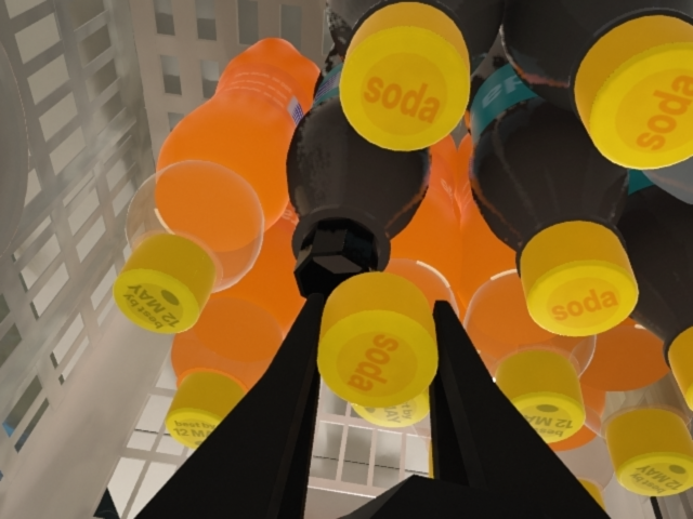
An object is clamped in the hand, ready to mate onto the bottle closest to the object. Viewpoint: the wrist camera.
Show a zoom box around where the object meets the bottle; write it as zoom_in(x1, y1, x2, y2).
zoom_in(200, 150, 500, 450)
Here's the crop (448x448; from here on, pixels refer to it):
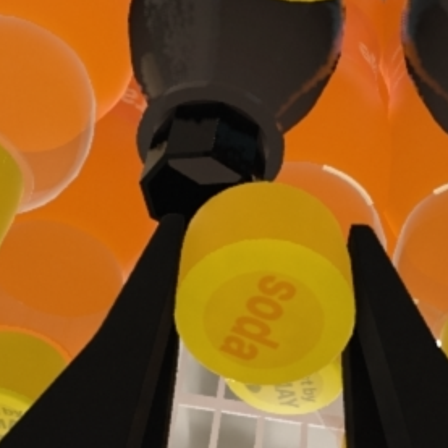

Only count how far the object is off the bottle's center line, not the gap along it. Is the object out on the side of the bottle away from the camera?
No

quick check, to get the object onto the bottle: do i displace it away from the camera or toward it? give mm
away from the camera, 3.7 mm

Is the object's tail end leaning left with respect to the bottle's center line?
No

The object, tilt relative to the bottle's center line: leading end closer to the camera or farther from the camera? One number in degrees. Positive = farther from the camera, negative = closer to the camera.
12.9

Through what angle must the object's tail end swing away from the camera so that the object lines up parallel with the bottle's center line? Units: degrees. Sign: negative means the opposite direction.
12.9

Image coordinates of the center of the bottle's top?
x=199, y=197

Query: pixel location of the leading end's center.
x=263, y=253

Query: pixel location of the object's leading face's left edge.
x=183, y=241

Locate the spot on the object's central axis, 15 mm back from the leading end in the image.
x=264, y=305

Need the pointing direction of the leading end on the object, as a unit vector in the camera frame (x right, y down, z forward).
[0.04, -0.45, 0.89]

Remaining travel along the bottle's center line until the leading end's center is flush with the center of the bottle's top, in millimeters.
15.2 mm

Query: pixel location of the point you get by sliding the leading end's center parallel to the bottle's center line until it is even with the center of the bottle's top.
x=270, y=194

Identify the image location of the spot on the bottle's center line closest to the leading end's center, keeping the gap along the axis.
x=186, y=255

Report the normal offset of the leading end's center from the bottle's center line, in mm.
13.6 mm
